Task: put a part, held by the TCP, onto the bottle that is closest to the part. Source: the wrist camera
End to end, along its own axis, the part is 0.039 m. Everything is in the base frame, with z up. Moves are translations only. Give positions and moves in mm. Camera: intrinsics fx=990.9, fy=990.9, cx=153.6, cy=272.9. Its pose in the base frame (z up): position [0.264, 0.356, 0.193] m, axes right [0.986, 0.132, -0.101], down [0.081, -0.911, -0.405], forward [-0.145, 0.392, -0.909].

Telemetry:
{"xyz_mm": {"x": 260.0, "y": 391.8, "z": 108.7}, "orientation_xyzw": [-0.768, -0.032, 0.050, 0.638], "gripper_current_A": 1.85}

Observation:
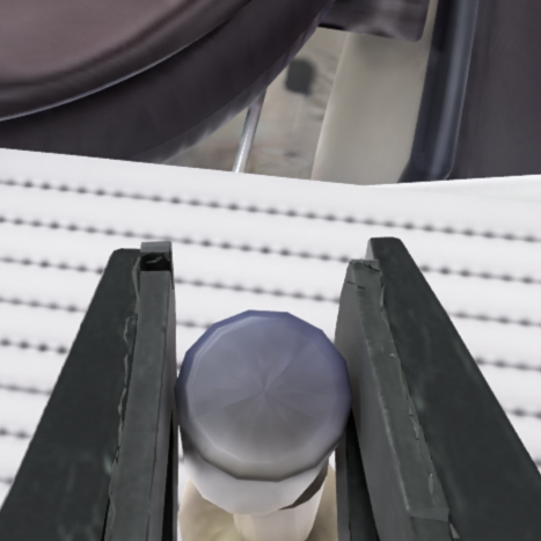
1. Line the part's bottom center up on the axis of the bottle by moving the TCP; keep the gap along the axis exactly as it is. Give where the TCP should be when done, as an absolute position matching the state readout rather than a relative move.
{"x": 263.1, "y": 391.4, "z": 108.7}
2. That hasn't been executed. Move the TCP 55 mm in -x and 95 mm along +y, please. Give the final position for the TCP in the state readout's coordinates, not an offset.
{"x": 205.0, "y": 486.8, "z": 108.7}
